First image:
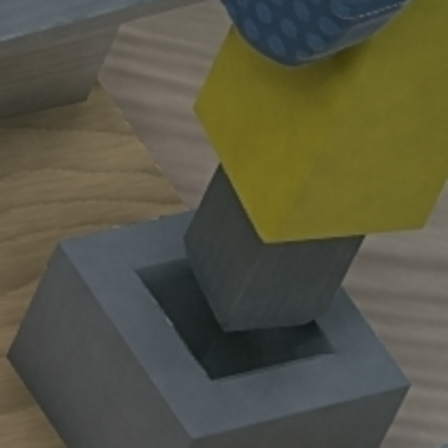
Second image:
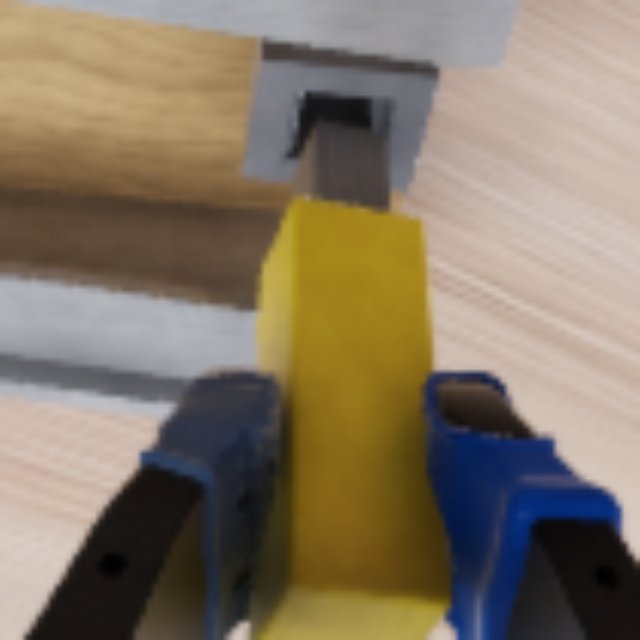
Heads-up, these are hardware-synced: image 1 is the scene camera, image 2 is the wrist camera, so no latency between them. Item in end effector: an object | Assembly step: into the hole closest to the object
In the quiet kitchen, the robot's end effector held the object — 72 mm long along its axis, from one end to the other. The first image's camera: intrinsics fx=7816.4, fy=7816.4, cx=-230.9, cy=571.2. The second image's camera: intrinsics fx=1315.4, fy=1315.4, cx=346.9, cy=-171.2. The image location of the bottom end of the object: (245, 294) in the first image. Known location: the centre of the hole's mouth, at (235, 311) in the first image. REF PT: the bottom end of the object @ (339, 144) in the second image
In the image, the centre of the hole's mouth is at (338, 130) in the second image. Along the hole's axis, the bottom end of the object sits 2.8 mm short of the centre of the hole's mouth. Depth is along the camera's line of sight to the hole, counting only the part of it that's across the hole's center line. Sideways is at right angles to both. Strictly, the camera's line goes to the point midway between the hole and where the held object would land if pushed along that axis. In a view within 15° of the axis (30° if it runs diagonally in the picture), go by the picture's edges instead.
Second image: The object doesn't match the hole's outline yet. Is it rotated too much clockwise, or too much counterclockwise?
It's rotated too much clockwise.
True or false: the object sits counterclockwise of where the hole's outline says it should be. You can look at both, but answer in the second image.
False.
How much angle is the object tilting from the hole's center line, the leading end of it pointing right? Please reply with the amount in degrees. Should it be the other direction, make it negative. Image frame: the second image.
-0.5
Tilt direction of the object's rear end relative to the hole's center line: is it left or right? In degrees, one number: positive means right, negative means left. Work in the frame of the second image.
0.5
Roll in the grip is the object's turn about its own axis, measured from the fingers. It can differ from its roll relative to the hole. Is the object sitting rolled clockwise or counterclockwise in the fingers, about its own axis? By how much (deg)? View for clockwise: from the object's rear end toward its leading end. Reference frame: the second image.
clockwise, 13.6°
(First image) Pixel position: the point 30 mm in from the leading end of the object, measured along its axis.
(344, 93)
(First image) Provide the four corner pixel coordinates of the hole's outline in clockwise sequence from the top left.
(139, 272), (257, 245), (331, 350), (212, 379)
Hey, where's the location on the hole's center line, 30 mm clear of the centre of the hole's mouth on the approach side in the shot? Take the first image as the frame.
(331, 112)
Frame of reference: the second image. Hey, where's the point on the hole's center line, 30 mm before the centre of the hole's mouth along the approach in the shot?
(339, 293)
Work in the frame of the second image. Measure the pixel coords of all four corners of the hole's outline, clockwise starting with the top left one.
(297, 93), (393, 102), (377, 165), (285, 157)
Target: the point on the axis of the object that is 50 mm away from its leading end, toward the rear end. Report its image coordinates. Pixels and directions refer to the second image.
(345, 451)
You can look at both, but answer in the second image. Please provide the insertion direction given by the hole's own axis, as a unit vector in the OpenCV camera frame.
[-0.01, -0.59, 0.81]
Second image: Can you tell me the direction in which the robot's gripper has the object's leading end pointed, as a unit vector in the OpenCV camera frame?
[-0.02, -0.59, 0.81]
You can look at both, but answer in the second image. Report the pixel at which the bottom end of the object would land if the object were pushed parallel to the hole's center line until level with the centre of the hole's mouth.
(339, 130)
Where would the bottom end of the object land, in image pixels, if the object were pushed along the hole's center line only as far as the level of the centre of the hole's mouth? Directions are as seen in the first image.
(237, 312)
